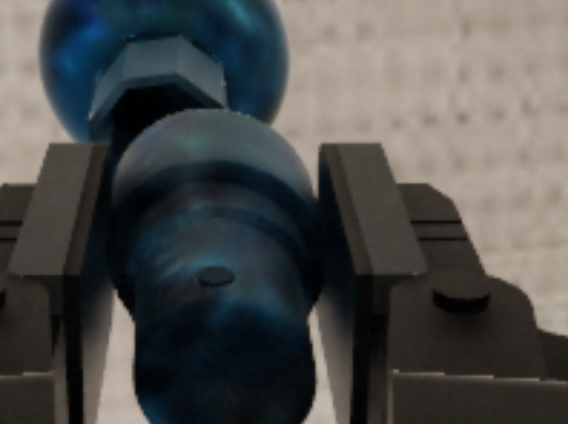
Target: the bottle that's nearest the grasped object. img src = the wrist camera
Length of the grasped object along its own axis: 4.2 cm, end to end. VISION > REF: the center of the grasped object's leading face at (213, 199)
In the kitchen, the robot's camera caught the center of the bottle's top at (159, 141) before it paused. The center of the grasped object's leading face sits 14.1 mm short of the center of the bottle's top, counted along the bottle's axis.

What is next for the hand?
Move the grasped object 7.0 mm to the left and 1.9 mm nearer to the camera. Then slide it straight on.

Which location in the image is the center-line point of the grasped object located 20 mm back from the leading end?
(213, 274)

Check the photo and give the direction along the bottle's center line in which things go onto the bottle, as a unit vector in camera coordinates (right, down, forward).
[-0.01, -0.34, 0.94]

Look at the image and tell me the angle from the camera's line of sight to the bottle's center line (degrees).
21 degrees

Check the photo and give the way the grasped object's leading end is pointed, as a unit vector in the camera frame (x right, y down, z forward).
[-0.01, -0.35, 0.93]

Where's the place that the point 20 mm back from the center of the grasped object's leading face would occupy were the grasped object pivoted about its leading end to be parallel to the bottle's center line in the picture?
(215, 272)

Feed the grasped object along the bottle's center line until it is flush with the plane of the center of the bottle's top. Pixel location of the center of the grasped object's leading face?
(212, 156)
